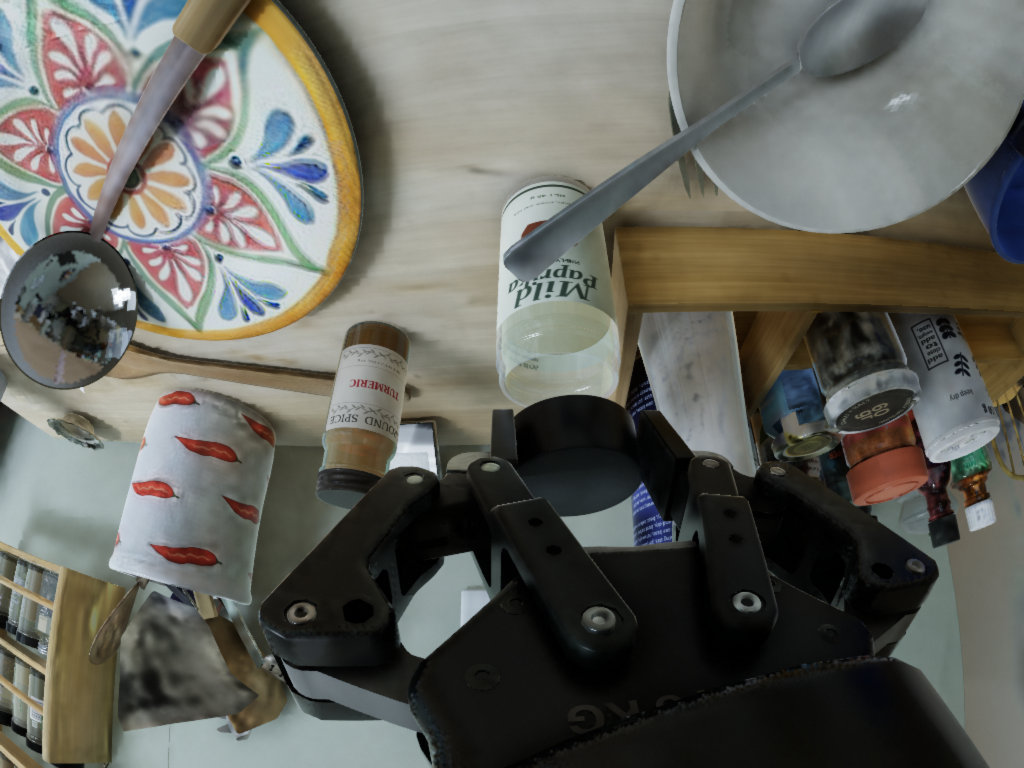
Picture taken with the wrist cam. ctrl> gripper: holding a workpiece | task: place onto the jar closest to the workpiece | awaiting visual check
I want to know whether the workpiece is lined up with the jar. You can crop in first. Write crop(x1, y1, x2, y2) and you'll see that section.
crop(440, 280, 700, 540)
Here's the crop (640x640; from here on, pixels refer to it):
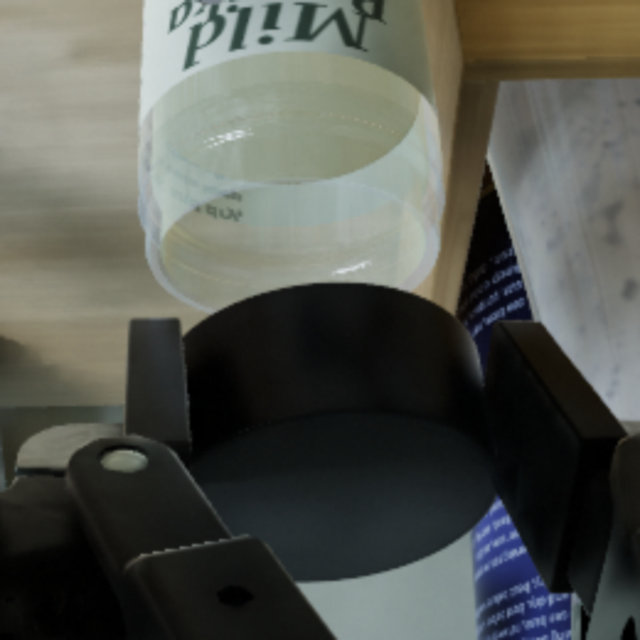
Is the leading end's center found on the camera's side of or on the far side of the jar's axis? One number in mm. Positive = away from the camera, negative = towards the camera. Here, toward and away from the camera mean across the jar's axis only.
11.6
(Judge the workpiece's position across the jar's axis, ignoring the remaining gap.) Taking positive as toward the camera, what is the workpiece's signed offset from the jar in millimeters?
-11.6 mm
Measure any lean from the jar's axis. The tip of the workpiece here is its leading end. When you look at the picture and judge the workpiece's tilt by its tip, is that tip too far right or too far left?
The tip is too far left.
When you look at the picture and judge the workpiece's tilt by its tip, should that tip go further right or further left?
The tip should go further right.
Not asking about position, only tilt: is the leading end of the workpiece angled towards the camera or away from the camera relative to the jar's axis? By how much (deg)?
away, 11.4 degrees
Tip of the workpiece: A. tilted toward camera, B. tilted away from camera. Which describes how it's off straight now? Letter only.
B
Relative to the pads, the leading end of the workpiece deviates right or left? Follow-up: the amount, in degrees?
left, 0.2 degrees
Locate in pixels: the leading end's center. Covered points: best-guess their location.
(318, 387)
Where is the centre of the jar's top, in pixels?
(293, 258)
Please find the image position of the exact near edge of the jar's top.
(288, 175)
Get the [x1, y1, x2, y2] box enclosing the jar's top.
[145, 175, 442, 326]
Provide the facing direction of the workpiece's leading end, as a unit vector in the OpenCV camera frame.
[-0.02, -0.74, 0.67]
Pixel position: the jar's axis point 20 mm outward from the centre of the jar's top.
(298, 382)
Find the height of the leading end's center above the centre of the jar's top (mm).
15.7 mm
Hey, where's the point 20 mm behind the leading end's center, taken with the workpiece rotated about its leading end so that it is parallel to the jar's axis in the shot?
(322, 513)
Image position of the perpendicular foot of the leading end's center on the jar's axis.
(297, 354)
